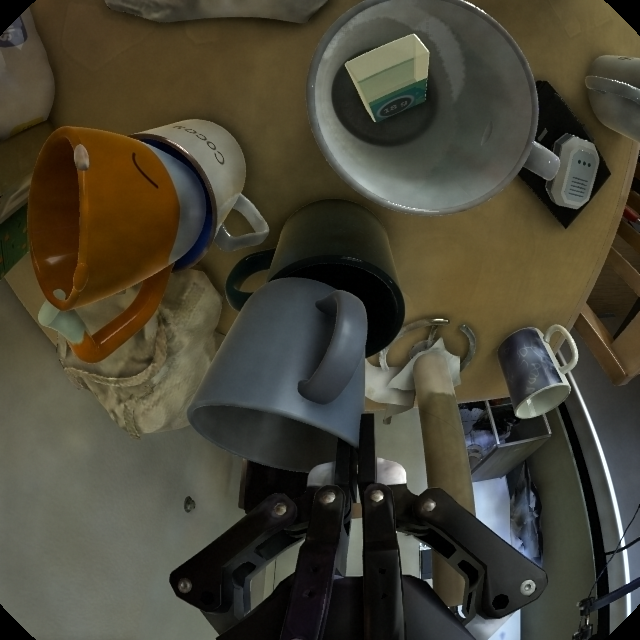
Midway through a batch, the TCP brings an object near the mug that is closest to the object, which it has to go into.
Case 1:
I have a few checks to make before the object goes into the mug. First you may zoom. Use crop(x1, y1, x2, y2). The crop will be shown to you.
crop(140, 170, 460, 490)
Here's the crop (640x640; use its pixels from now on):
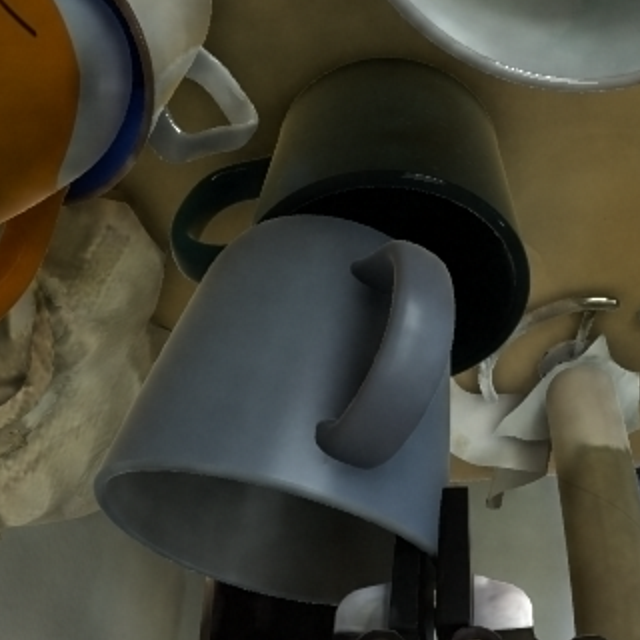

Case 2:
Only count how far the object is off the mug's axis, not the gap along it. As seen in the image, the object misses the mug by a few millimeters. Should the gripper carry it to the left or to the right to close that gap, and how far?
To the right, 18.2 mm

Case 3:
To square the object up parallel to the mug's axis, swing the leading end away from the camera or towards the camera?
away

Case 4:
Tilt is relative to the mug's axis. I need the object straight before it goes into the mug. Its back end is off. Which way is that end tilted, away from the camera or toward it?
Away from the camera.

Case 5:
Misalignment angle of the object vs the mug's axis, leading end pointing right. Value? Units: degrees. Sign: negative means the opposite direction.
6
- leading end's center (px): [328, 307]
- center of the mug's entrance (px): [384, 301]
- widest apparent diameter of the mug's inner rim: 269 px
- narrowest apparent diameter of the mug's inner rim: 195 px
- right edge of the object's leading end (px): [445, 325]
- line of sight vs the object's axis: 49 degrees
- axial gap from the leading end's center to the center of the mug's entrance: 4.3 mm
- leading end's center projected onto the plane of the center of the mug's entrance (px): [329, 297]
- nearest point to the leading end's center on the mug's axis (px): [383, 310]
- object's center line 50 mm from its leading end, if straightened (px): [312, 438]
